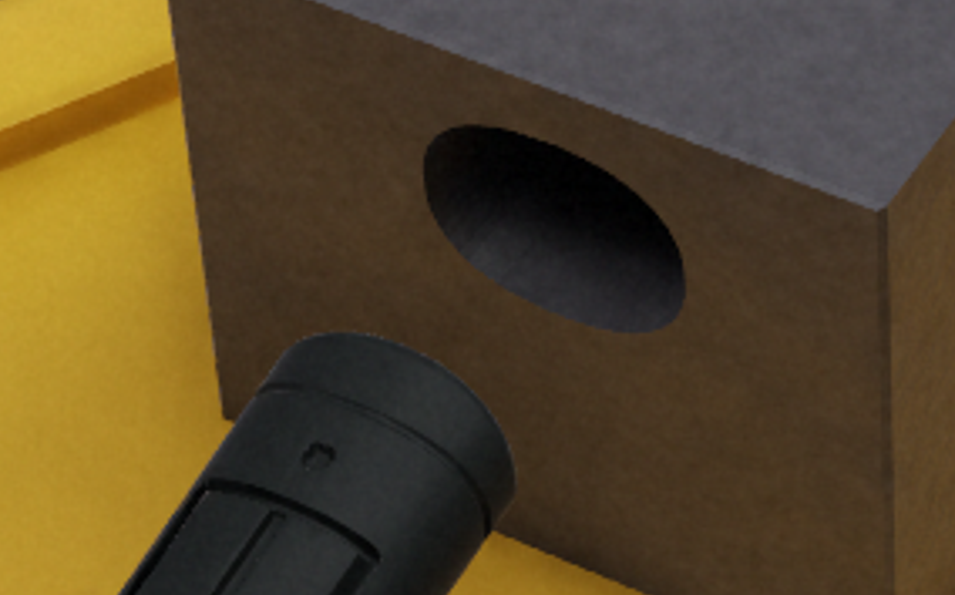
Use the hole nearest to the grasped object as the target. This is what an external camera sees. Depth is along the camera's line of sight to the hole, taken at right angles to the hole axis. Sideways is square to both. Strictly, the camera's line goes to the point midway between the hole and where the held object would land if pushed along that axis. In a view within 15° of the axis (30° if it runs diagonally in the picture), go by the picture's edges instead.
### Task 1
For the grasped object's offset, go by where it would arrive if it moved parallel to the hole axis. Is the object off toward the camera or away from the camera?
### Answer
toward the camera
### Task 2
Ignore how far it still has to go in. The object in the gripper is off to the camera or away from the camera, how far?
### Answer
To the camera, 4.6 mm.
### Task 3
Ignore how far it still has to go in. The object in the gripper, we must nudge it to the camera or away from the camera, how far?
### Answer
Away from the camera, 4.6 mm.
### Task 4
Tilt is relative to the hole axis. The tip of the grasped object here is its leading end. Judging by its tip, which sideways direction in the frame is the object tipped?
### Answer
Left
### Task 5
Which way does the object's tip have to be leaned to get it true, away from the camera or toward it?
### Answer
Away
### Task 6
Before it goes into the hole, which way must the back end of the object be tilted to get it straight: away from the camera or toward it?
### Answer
The back end must be tilted 6° toward the camera.
